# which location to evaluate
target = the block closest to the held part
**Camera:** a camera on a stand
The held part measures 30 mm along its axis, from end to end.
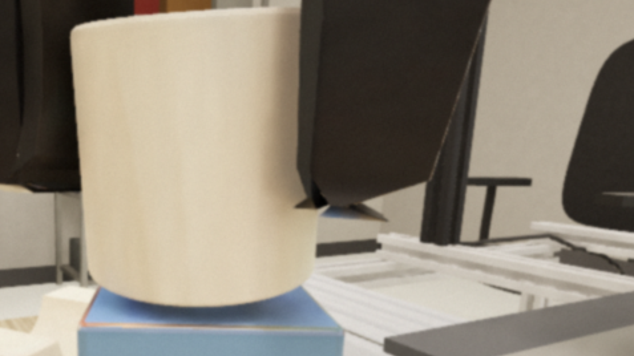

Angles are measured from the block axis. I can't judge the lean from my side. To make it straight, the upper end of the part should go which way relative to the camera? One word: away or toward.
away
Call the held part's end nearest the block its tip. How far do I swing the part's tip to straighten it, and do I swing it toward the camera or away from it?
8°, toward the camera
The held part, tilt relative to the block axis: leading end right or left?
right
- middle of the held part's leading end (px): (199, 263)
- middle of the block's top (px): (202, 292)
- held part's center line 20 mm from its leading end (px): (197, 108)
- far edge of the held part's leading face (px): (200, 231)
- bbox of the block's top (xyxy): [75, 265, 351, 330]
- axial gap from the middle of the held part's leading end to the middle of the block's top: 4.0 mm
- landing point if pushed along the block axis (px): (198, 292)
